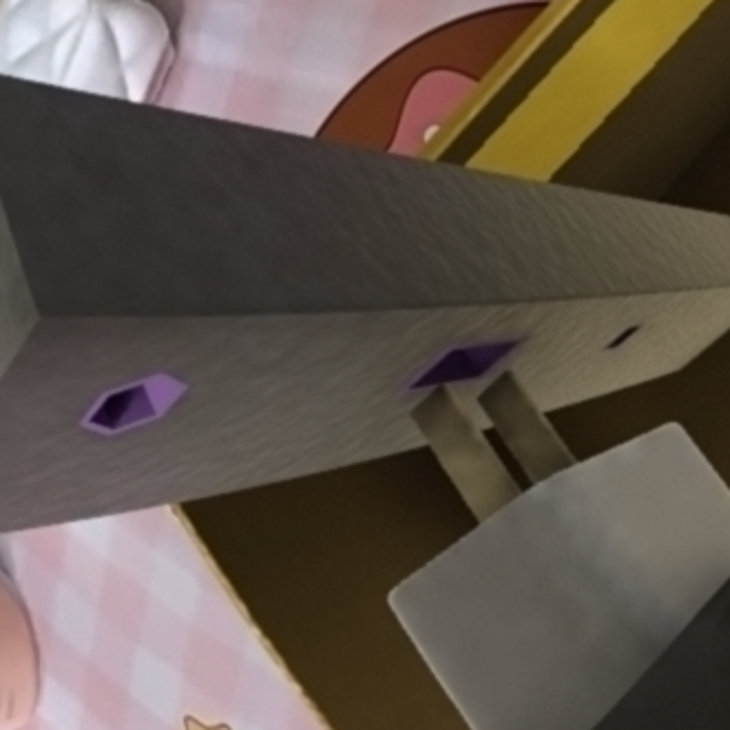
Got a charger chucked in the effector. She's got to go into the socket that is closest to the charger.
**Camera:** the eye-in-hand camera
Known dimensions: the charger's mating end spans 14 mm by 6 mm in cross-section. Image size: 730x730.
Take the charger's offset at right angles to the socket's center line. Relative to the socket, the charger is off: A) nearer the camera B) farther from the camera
A

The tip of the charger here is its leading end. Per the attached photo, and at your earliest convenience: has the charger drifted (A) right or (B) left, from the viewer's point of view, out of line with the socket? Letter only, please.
B

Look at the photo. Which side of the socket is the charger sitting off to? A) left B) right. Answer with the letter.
A
